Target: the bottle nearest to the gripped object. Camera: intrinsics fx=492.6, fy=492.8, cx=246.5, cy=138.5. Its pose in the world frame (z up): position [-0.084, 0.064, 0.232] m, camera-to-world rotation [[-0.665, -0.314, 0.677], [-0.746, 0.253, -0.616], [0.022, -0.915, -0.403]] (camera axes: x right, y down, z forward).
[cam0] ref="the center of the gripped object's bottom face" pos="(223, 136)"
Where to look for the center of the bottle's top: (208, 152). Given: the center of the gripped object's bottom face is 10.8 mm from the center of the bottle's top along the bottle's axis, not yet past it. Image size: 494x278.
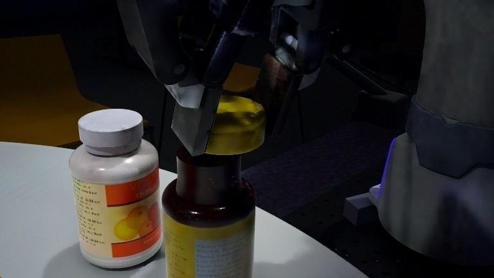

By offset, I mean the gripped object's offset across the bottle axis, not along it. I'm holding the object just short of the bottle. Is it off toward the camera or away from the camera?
It's off toward the camera.
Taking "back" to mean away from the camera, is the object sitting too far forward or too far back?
too far forward
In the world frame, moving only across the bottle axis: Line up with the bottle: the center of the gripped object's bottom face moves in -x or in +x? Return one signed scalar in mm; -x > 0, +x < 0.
-8
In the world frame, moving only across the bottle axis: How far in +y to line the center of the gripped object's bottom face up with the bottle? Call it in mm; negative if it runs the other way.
3
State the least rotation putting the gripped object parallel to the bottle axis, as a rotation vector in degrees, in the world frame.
[0, 1, 0]
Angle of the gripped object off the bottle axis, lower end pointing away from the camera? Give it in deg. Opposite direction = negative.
1
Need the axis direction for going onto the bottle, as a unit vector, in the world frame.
[0.00, 0.00, -1.00]
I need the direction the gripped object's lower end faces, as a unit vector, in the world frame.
[0.02, -0.01, -1.00]
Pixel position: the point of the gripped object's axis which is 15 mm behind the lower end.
(224, 108)
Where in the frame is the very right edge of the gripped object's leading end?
(264, 136)
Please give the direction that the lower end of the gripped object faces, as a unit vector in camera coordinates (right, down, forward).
[-0.03, 0.91, 0.42]
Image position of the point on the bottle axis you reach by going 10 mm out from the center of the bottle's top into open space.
(208, 134)
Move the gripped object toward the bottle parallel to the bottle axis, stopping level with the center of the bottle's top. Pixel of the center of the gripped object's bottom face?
(223, 156)
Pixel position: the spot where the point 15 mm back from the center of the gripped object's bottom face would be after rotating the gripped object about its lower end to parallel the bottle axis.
(223, 108)
